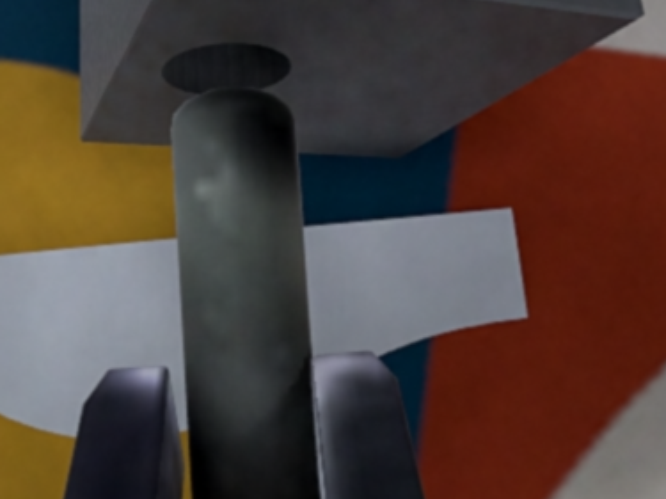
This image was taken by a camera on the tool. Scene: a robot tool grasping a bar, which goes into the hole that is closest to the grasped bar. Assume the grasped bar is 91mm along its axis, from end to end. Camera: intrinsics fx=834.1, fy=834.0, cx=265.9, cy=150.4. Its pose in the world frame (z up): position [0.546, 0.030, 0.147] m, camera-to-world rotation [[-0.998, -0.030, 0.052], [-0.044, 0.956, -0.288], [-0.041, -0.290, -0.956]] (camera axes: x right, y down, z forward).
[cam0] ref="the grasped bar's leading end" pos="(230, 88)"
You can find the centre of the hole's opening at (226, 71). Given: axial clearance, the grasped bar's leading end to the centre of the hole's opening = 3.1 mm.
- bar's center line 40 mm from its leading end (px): (251, 417)
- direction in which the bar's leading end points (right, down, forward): [-0.07, -0.99, 0.11]
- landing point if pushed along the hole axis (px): (229, 65)
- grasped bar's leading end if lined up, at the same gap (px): (227, 93)

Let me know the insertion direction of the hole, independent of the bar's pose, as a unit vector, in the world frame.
[0.11, -0.99, 0.00]

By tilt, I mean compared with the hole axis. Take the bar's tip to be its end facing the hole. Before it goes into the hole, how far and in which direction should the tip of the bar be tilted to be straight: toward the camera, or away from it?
11° away from the camera

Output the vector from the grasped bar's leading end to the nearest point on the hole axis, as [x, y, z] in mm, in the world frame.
[0.5, 0.1, -1.8]

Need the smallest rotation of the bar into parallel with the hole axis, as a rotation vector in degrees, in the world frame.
[11, 1, 0]

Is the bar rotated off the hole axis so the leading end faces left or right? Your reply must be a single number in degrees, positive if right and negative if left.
0

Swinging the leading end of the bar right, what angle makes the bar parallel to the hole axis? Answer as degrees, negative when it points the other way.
0
